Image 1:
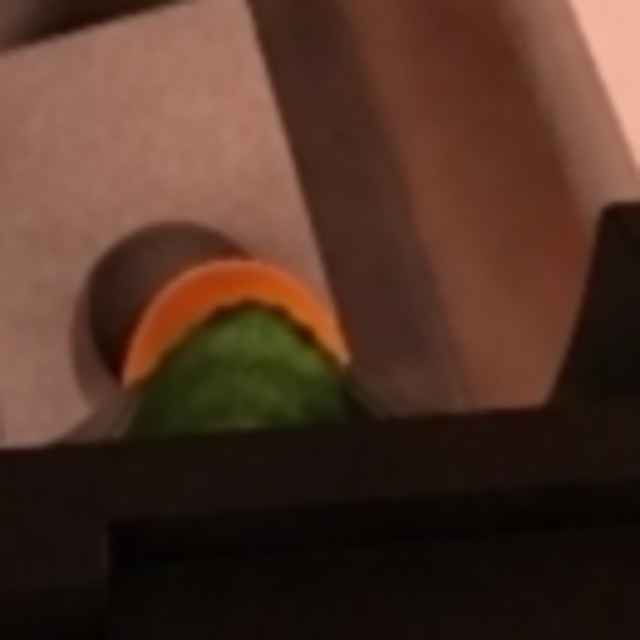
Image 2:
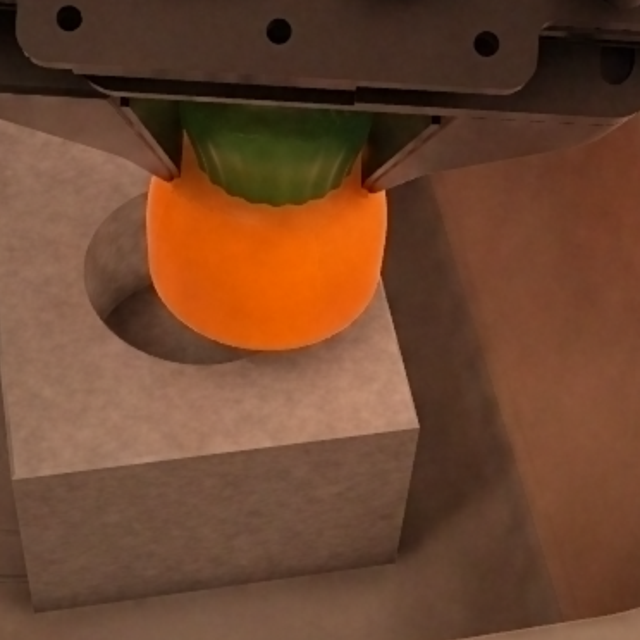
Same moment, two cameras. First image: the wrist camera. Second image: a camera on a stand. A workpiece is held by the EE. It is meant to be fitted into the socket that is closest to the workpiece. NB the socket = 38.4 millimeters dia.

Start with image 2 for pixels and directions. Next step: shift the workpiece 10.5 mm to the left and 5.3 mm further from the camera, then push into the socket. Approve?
Not yet. Tilt the workpiece's back end 5 degrees nearer to the camera, pivoting on its leading end. Then make that move, and push it straight in.
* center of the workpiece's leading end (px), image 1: [236, 378]
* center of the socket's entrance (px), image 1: [175, 337]
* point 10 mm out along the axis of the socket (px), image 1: [172, 353]
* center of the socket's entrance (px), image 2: [199, 270]
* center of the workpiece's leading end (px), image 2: [264, 265]
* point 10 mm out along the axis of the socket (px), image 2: [199, 231]
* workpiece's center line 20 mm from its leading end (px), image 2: [268, 173]
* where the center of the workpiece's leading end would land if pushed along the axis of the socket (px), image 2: [263, 297]
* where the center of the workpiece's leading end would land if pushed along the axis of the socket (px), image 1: [235, 364]
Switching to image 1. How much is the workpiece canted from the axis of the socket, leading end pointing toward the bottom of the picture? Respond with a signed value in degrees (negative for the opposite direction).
5
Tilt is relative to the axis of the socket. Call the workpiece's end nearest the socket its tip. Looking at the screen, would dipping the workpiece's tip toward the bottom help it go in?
No
